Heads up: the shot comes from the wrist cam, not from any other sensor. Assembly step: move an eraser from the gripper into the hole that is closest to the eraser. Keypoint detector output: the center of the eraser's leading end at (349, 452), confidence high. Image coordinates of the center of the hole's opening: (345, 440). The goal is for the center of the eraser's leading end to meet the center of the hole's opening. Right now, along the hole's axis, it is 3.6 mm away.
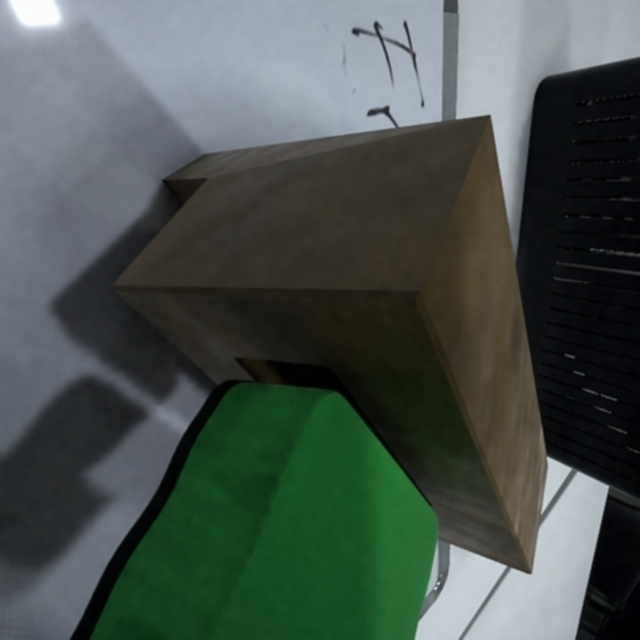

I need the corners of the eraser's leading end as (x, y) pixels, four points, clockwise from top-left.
(227, 367), (338, 382), (441, 516), (355, 489)

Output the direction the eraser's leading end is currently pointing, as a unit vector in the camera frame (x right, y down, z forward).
[0.39, -0.77, 0.50]

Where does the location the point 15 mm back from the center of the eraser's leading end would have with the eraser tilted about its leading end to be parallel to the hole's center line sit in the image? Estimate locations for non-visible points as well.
(314, 538)

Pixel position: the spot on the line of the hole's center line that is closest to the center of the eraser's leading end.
(338, 457)

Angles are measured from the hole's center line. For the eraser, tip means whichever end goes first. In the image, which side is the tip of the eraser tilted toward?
Left

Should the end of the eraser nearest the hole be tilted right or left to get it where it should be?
right

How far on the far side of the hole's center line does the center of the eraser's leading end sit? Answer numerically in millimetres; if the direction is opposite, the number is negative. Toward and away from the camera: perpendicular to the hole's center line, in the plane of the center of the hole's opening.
-7.7

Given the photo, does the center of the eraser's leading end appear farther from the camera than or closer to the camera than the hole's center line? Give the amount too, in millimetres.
7.7 mm closer

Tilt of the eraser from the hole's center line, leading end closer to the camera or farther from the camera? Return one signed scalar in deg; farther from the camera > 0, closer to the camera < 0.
1

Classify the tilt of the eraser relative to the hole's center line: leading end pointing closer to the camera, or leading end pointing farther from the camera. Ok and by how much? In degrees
1° farther

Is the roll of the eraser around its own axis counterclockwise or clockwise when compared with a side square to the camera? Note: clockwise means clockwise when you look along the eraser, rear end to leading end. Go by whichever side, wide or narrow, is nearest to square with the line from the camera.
counterclockwise

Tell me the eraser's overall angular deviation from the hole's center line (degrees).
2
